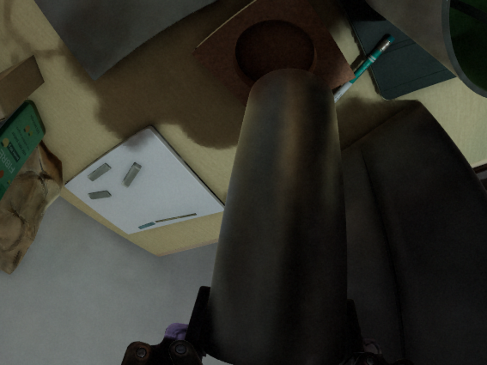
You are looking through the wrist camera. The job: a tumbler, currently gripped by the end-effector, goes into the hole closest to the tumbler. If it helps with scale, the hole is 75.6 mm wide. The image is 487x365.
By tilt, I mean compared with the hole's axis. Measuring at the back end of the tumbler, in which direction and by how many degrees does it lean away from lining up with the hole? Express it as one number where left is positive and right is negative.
+3.8°

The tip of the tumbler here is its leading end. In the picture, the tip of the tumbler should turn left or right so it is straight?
left

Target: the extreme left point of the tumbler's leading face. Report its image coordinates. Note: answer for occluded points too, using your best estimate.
[249, 100]

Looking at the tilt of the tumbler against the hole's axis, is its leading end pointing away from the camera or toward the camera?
toward

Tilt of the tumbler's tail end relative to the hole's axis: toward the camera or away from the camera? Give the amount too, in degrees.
away, 12.7°

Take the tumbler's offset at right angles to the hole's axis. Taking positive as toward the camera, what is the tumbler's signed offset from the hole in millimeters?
-28.6 mm

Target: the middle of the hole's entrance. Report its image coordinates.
[274, 58]

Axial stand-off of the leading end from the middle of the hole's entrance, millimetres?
Can't tell exactly at this size: about 19 to 43 mm. A closer look would help.

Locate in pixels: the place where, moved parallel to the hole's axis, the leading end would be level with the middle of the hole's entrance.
[290, 85]

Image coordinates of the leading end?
[291, 101]

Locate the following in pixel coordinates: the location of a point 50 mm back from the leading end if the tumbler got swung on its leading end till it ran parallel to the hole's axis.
[294, 136]

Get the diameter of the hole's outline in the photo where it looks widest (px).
84 px

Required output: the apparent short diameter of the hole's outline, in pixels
74 px

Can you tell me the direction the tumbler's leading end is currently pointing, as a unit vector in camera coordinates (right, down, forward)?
[0.09, -0.92, 0.39]

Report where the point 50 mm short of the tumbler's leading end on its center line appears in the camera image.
[289, 146]
